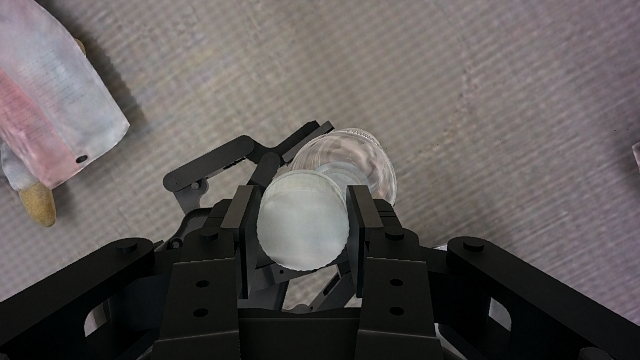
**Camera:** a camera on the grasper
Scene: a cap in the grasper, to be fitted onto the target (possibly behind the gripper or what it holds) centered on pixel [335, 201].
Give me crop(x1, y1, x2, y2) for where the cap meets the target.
crop(210, 150, 390, 330)
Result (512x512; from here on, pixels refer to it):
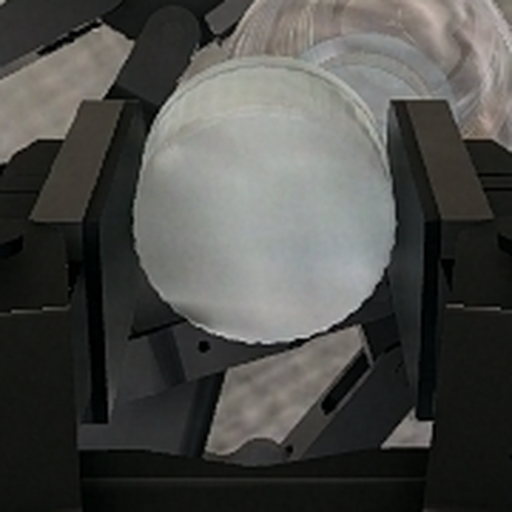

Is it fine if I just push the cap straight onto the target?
Not yet. Tilt the cap's back end 6 degrees left and 12 degrees up in the image, pivoting on its leading end. Move the cap 9.0 mm right and 2.6 mm down in the image. Then push it straight on.
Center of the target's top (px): (355, 147)
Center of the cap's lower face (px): (265, 173)
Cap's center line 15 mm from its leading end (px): (262, 226)
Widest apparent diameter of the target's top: 169 px
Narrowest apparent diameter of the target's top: 163 px
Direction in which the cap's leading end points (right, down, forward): [-0.01, -0.33, 0.94]
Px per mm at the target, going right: 6.7
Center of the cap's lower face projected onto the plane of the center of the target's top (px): (295, 129)
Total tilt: 13 degrees
